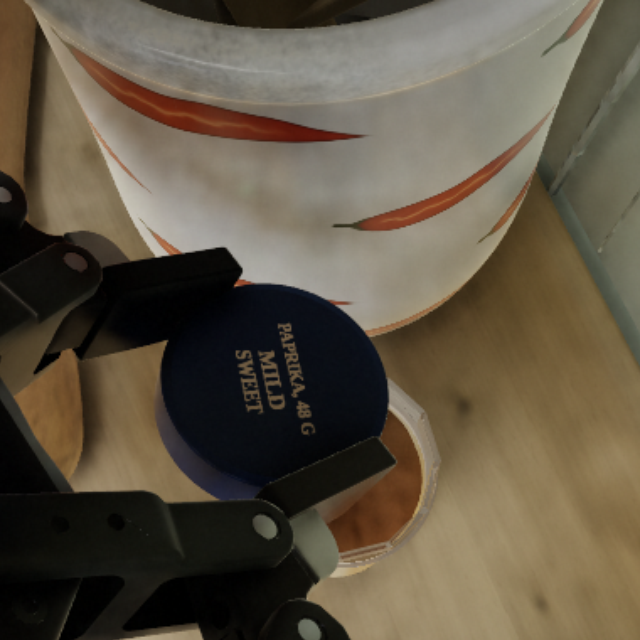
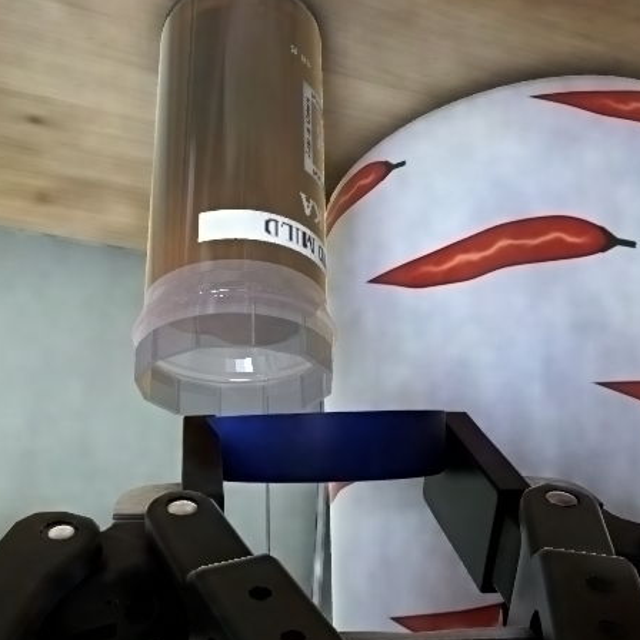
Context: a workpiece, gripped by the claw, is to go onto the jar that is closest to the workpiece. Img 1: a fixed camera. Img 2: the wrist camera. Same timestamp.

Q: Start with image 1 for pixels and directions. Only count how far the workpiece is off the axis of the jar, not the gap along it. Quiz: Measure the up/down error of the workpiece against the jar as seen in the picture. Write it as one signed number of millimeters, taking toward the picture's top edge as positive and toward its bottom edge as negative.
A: +11.0 mm

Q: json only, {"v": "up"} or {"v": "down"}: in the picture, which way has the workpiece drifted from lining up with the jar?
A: {"v": "up"}

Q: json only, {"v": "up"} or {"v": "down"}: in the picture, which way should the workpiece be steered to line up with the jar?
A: {"v": "down"}

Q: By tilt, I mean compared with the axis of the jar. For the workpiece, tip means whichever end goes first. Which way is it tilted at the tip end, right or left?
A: left

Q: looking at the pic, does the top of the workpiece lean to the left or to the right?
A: right

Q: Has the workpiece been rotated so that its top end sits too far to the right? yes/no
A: yes

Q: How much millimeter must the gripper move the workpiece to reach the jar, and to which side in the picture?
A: 16.4 mm to the right

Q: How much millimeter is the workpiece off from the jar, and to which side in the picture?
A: 16.4 mm to the left

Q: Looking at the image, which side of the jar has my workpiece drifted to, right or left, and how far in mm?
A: Left, 16.4 mm

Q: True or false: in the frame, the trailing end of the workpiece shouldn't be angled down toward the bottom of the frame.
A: False

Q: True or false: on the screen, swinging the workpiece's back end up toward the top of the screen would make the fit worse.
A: True

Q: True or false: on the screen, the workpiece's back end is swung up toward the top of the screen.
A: True
